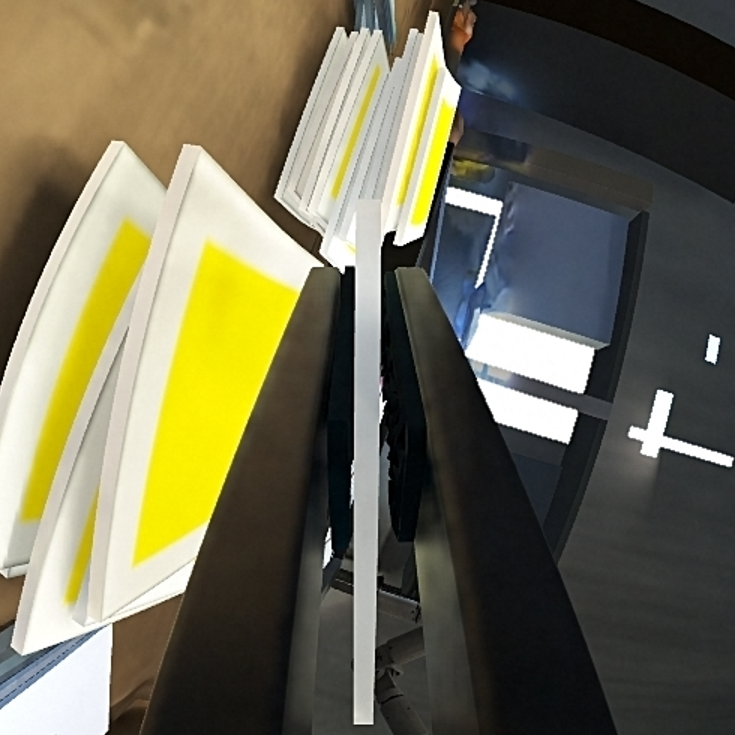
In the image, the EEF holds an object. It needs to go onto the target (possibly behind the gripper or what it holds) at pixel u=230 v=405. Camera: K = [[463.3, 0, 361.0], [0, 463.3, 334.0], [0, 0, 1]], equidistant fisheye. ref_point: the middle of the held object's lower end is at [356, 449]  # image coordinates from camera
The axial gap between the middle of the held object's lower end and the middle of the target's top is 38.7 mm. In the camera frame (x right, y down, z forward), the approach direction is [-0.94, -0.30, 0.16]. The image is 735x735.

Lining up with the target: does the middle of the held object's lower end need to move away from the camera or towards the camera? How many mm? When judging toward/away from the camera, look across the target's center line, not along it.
Away, 1.0 mm
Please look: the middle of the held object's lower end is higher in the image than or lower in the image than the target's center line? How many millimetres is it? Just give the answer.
Higher, 0.7 mm
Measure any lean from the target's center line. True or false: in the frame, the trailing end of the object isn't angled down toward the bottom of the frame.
True
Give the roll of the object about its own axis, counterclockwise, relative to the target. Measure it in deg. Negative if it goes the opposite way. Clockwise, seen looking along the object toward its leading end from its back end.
2
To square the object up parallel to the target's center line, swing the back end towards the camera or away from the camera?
Towards
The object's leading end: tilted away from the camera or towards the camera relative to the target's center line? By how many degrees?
Towards, 5°
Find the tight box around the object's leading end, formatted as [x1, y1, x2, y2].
[352, 210, 359, 701]
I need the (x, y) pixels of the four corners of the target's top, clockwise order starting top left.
[200, 148], [327, 255], [251, 513], [93, 641]
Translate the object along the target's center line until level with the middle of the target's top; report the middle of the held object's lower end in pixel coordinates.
[229, 402]
